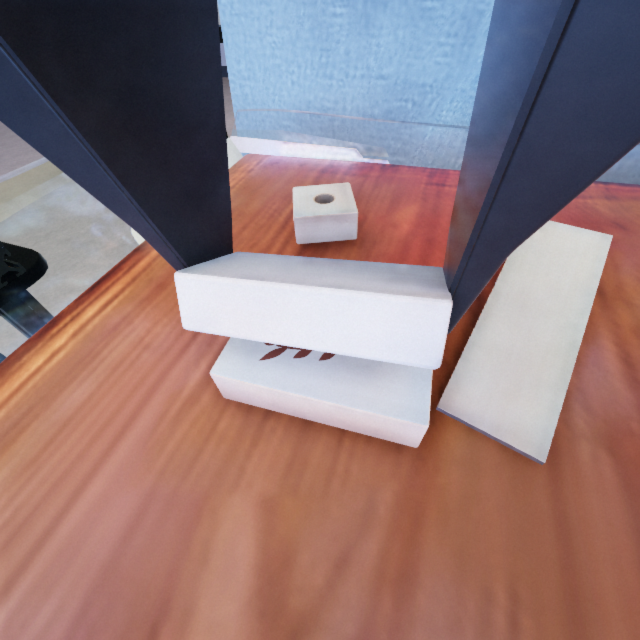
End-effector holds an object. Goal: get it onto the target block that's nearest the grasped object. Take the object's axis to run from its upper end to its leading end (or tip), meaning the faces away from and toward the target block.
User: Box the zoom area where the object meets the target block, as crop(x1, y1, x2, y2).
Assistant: crop(70, 160, 460, 550)
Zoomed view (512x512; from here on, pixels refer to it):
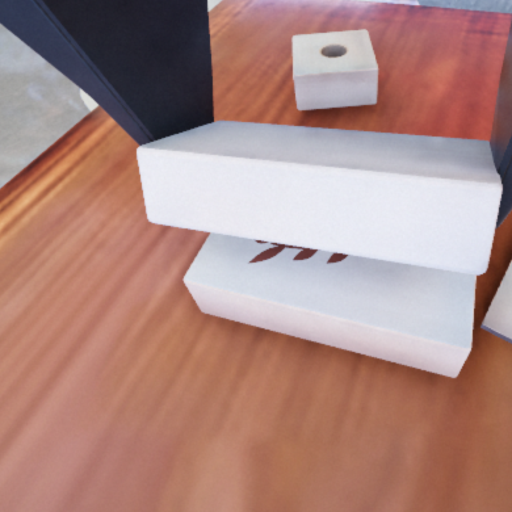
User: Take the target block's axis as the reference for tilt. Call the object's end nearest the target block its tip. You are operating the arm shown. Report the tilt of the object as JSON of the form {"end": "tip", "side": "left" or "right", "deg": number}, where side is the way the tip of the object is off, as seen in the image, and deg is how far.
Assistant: {"end": "tip", "side": "left", "deg": 5}
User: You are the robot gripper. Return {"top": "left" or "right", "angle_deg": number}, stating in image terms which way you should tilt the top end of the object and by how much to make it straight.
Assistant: {"top": "left", "angle_deg": 5}
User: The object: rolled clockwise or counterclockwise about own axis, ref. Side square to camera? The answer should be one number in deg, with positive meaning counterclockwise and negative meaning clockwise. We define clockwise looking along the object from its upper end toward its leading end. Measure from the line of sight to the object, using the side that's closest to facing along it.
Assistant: -18
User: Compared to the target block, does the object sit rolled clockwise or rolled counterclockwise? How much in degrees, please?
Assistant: Clockwise, 1°
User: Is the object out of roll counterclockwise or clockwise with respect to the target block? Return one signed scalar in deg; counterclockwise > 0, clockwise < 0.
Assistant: -1
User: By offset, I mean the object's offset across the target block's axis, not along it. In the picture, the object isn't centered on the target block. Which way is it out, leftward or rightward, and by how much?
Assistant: Leftward, 1.9 mm
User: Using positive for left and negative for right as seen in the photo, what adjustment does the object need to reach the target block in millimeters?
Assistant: -1.9 mm
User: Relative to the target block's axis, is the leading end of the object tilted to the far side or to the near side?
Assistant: Near side
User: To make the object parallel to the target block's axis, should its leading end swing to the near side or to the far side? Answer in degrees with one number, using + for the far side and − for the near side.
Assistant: 26
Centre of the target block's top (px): (334, 253)
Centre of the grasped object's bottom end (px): (321, 216)
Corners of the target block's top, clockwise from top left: (237, 184), (480, 228), (473, 352), (178, 280)
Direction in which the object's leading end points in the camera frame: [-0.01, 0.92, 0.38]
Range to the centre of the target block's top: 9.2 cm
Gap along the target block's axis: 12.3 mm
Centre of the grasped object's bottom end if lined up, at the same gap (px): (331, 218)
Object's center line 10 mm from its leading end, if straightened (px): (318, 180)
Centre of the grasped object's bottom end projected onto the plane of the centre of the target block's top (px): (325, 252)
